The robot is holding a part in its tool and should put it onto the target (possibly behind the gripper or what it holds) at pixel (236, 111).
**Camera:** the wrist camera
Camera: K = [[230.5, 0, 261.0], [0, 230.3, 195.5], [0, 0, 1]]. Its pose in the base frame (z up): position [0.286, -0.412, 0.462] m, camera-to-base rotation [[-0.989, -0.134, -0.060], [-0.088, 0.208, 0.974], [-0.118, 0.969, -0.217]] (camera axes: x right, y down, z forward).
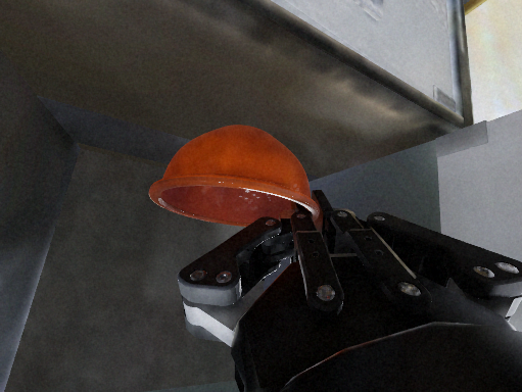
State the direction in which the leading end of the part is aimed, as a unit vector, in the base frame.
[0.02, 0.09, -1.00]

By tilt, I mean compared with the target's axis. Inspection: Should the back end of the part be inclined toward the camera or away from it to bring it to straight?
The back end should be inclined 5° away from the camera.

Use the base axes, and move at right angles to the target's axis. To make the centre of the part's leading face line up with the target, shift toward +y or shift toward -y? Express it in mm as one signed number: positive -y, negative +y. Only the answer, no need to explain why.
8.4

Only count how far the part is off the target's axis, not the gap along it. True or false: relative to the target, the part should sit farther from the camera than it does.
False

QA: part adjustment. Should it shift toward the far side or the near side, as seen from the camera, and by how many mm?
Near side, 7.7 mm

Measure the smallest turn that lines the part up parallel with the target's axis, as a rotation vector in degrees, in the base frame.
[-5, 1, 0]

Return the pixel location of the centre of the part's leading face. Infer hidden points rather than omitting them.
(245, 143)

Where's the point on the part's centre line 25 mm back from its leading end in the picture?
(241, 174)

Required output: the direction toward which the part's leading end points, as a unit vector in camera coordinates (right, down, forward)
[0.09, -0.95, 0.30]

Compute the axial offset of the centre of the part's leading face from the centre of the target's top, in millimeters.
19.9

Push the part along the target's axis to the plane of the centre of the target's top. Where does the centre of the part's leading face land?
(248, 119)

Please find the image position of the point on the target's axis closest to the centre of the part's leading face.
(232, 136)
